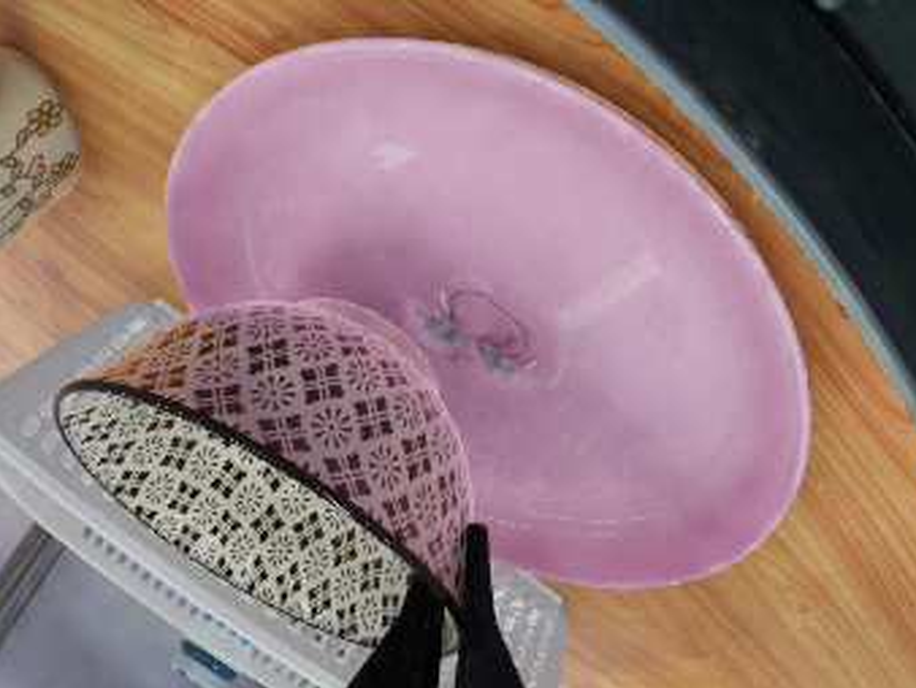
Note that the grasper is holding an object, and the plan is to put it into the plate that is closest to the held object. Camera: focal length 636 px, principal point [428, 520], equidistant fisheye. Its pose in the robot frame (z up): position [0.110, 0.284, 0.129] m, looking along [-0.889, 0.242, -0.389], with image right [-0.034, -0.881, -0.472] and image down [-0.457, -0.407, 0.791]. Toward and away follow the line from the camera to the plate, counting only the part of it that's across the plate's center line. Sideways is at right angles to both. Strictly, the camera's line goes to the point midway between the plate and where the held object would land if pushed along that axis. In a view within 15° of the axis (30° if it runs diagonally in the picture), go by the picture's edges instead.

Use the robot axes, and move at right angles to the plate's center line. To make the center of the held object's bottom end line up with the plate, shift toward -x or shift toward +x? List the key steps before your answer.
Move to the right ≈ 23.1 mm, along [-0.43, -0.90, 0.00]
Move further from the camera ≈ -7.6 mm, along [-0.90, 0.43, 0.00]
x: 23.1 × -0.43 + -7.6 × -0.9 = -3.1 mm
Final answer: -x
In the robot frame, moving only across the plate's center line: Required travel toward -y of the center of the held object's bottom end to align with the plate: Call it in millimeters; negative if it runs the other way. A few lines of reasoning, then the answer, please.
Move to the right ≈ 23.1 mm, along [-0.43, -0.90, 0.00]
Move further from the camera ≈ -7.6 mm, along [-0.90, 0.43, 0.00]
y: 23.1 × -0.9 + -7.6 × 0.43 = -24.1 mm
Final answer: 24.1
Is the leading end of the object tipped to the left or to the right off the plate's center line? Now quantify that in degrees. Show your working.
Leading end at [357, 364]
50 mm back along its center line: [267, 506]
If it were straight, that would be at [256, 501]
The difference has a component of 12.3 px to the right
At about 3.9 px/mm, that's 12.3 / 3.9 = 3.2 mm
Its tail end leans asin(3.2 / 50) = 4° that way, so its leading end points to the left
Final answer: Left, 4°
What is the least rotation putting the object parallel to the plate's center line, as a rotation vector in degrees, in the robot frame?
[-4, 0, 0]
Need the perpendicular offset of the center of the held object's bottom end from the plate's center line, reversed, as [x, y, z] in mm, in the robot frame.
[-3.2, -24.1, 0.0]
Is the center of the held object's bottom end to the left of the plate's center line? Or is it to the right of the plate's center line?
Left
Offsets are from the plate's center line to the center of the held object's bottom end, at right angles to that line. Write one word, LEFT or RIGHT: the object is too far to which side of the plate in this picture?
LEFT
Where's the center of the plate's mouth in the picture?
[439, 391]
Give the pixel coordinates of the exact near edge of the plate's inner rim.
[655, 160]
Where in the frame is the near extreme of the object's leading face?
[385, 317]
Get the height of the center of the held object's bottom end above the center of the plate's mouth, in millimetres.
3.8 mm
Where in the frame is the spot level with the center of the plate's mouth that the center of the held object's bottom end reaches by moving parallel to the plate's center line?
[364, 355]
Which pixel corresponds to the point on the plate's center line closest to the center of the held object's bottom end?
[432, 400]
